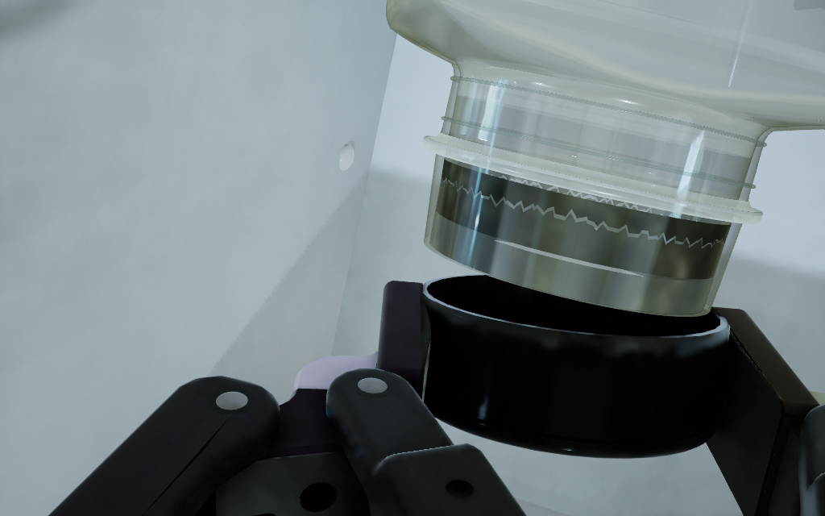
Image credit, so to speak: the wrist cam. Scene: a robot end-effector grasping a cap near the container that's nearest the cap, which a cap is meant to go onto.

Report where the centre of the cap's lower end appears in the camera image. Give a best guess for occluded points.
(570, 301)
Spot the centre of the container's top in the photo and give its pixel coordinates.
(563, 271)
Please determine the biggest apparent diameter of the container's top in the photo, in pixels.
296 px
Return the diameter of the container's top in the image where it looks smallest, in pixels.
45 px
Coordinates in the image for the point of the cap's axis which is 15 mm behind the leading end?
(561, 382)
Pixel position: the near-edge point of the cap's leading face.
(563, 332)
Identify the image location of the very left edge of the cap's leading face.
(420, 283)
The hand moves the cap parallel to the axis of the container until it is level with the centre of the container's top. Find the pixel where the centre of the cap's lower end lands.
(578, 267)
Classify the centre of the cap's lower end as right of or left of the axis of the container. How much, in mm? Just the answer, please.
right, 2 mm
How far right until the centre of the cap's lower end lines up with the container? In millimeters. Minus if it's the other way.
-2
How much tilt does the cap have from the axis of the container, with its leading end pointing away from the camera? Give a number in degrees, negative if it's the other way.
0.3
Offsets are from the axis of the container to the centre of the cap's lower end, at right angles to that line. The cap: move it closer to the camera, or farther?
Closer
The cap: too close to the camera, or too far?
Too far
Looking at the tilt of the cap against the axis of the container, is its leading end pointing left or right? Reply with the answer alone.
left
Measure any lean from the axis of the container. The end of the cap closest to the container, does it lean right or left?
It leans left.
